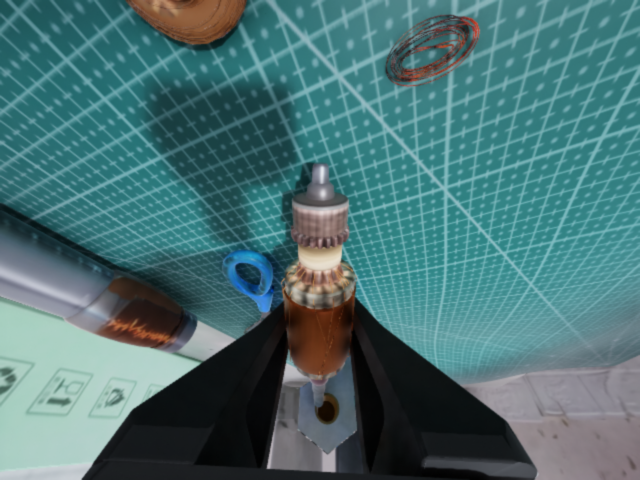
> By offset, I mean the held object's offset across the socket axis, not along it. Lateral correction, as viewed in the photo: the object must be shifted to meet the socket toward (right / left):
Right
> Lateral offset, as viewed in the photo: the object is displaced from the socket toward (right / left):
Left
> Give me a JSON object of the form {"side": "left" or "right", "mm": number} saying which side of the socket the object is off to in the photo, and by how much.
{"side": "left", "mm": 6}
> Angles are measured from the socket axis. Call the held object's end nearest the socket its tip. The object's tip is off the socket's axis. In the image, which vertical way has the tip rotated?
Down
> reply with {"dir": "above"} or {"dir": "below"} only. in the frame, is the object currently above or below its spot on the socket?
{"dir": "above"}
